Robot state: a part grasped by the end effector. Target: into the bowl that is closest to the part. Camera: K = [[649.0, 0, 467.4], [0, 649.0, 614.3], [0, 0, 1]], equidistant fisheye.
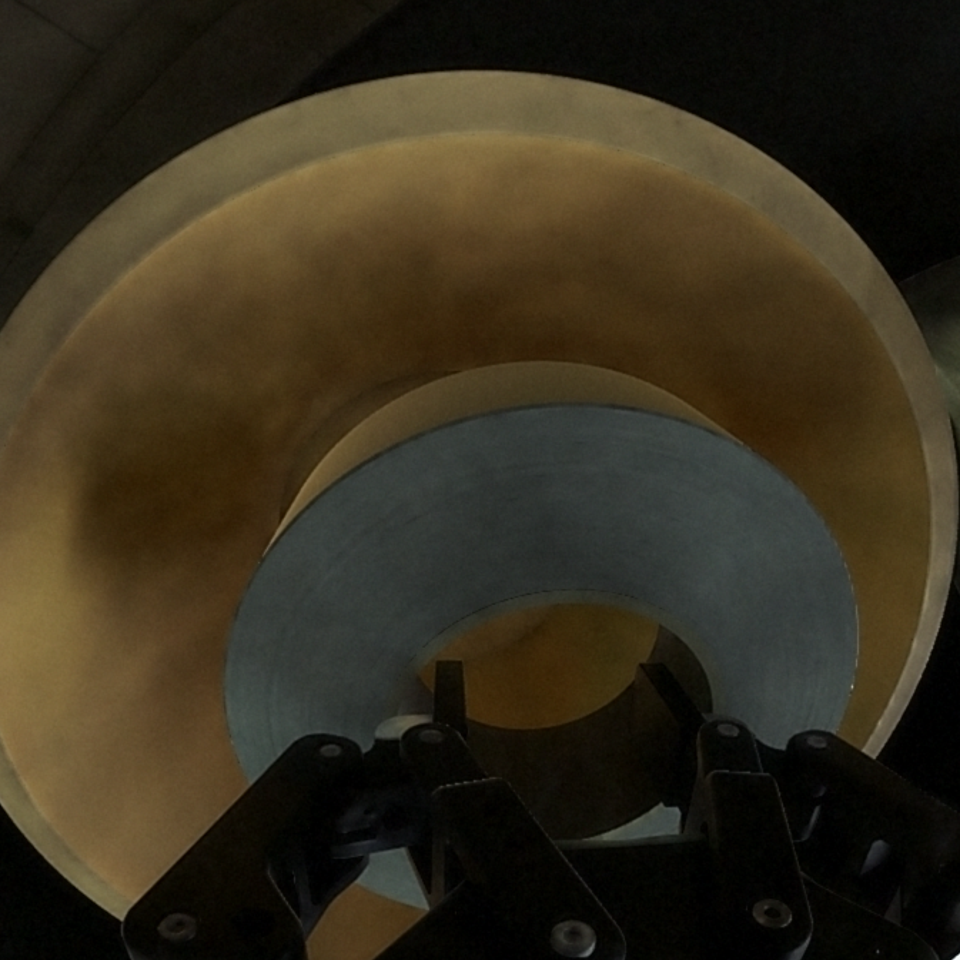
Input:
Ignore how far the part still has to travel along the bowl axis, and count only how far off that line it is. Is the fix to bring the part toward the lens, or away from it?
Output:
Away from the lens, 11.3 mm.
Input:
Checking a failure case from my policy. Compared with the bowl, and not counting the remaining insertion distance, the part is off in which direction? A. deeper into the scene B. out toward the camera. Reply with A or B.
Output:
B
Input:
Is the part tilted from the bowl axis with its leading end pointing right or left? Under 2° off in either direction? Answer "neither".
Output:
right
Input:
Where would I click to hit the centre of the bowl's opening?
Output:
[488, 655]
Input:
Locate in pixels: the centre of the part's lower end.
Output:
[534, 631]
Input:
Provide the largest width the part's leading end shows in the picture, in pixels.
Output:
514
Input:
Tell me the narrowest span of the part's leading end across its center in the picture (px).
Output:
445
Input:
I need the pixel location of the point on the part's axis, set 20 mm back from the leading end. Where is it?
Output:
[543, 671]
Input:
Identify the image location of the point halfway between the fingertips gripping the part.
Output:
[546, 689]
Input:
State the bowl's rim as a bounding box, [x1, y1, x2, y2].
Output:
[88, 221, 833, 898]
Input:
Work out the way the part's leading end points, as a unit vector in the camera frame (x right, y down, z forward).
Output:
[-0.03, -0.52, 0.86]
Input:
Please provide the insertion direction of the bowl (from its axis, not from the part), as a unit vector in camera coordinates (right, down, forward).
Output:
[-0.13, -0.48, 0.87]
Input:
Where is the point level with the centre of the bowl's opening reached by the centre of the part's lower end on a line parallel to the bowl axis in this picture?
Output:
[525, 609]
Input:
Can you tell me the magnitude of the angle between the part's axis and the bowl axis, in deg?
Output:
6
